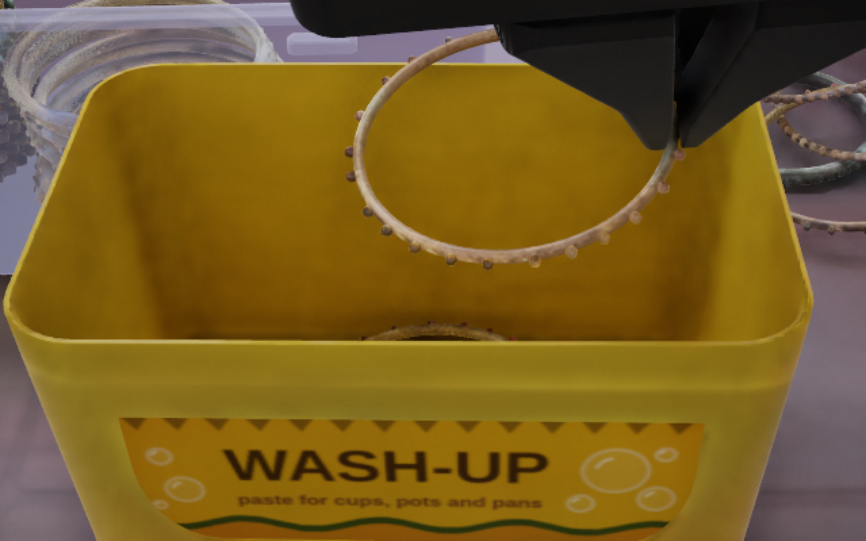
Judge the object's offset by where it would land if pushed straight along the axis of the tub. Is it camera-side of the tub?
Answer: No.

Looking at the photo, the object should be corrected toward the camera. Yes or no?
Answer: Yes

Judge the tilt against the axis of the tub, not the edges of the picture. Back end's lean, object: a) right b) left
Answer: b

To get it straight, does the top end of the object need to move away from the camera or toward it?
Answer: Away

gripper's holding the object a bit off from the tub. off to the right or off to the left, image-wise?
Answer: to the right
